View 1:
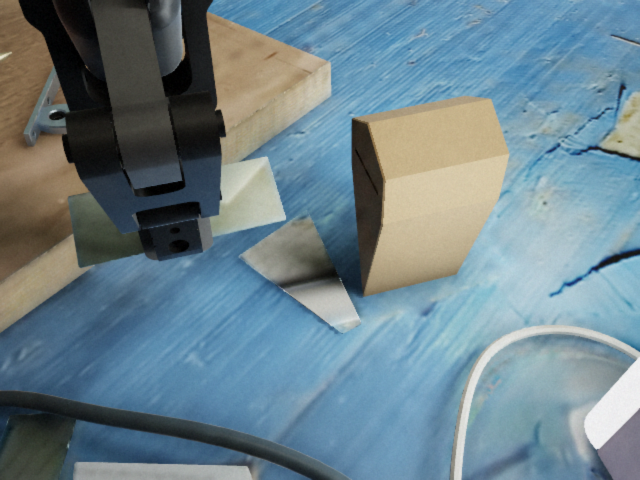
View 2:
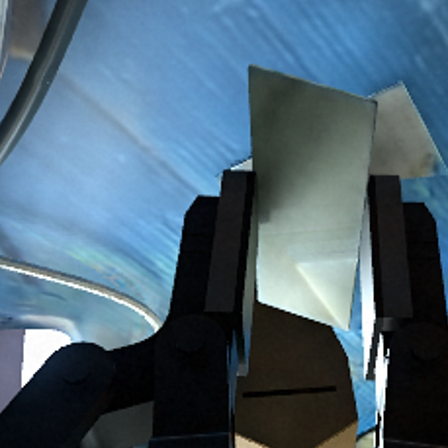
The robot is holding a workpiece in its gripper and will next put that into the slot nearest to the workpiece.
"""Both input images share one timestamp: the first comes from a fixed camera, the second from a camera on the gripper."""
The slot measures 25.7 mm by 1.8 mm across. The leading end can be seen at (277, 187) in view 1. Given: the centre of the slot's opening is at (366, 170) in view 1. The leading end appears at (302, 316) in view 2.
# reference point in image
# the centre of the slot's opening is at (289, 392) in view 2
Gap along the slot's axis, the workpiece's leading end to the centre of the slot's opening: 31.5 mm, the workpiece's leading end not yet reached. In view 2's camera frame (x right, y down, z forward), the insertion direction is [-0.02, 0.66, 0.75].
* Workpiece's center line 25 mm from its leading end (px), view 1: (207, 202)
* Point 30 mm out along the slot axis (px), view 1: (283, 187)
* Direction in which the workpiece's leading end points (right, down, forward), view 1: [0.96, -0.22, 0.16]
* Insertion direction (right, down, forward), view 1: [0.96, -0.22, 0.16]
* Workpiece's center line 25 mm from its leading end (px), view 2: (305, 248)
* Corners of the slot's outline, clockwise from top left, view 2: (242, 392), (335, 385), (336, 391), (242, 398)
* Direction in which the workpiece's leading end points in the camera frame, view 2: [-0.01, 0.66, 0.75]
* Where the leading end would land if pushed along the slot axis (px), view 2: (299, 384)
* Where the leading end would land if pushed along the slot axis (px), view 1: (363, 169)

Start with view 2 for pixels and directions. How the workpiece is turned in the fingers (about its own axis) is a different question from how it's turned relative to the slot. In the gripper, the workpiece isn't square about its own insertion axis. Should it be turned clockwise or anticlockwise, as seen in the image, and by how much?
anticlockwise, 22.2°

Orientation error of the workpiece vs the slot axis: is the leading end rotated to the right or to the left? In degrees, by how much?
0.4° right

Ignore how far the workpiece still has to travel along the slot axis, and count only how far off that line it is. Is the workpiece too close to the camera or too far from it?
Too far

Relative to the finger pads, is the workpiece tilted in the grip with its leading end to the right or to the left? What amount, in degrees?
0.3° left

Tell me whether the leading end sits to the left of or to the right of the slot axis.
Right

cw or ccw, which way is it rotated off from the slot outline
cw

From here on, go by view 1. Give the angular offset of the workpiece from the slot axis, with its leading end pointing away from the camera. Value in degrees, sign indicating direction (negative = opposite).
0.3
